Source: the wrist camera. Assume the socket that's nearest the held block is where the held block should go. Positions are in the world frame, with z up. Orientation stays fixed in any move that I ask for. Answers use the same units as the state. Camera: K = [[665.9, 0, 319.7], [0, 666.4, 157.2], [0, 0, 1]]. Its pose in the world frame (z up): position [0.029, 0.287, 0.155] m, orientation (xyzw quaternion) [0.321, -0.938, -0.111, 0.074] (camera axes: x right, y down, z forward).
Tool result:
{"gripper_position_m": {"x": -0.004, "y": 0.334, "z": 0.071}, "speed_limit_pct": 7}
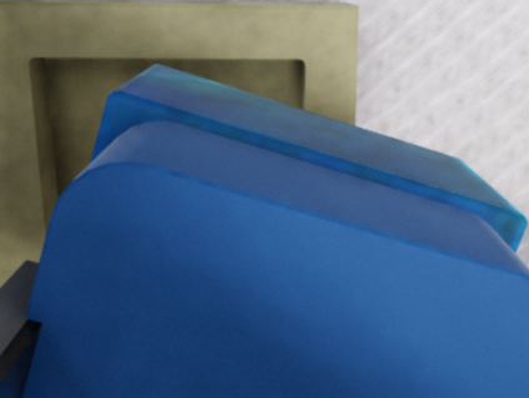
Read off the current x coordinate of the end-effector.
-0.004

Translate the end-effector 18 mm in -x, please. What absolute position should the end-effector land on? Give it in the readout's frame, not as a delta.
{"x": -0.022, "y": 0.334, "z": 0.071}

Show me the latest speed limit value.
7%
